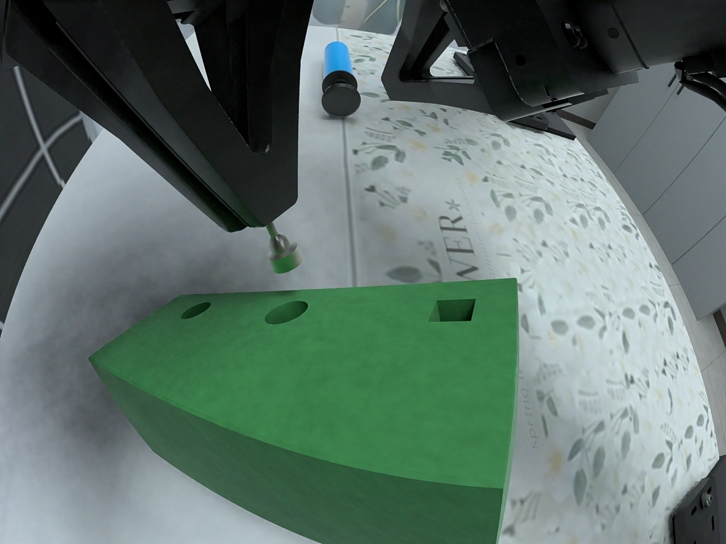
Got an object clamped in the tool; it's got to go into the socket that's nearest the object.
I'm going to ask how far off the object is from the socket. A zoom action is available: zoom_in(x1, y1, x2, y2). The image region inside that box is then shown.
zoom_in(220, 190, 380, 350)
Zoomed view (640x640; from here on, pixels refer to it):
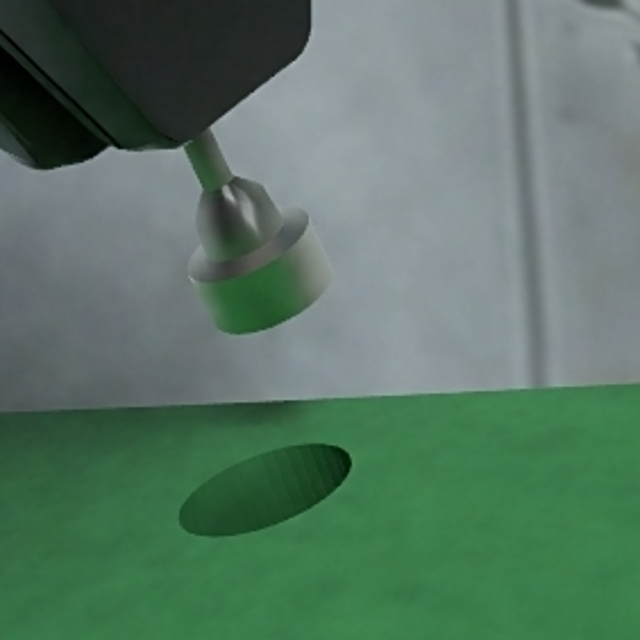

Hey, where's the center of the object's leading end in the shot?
[272, 294]

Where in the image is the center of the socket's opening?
[264, 488]

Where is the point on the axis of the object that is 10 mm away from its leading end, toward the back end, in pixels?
[208, 162]

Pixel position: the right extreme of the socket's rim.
[350, 456]

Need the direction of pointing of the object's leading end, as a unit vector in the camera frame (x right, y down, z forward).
[0.29, 0.79, 0.54]

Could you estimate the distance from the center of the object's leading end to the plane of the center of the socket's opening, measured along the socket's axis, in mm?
8.9 mm

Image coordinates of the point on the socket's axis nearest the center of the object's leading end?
[213, 354]

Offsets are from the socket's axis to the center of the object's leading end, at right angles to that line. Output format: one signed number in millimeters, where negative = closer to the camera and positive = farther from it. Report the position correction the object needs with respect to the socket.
-8.3

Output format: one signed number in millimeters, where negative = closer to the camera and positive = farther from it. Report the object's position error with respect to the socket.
8.3

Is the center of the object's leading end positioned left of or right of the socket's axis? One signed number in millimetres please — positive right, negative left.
4.6

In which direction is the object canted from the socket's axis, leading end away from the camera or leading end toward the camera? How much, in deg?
away, 11.3 deg

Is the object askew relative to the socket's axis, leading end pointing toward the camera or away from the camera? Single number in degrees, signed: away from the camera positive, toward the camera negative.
11.3

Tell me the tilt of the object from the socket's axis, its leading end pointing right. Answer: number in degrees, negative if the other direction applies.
7.0

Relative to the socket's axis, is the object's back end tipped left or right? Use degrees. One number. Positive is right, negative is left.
-7.0
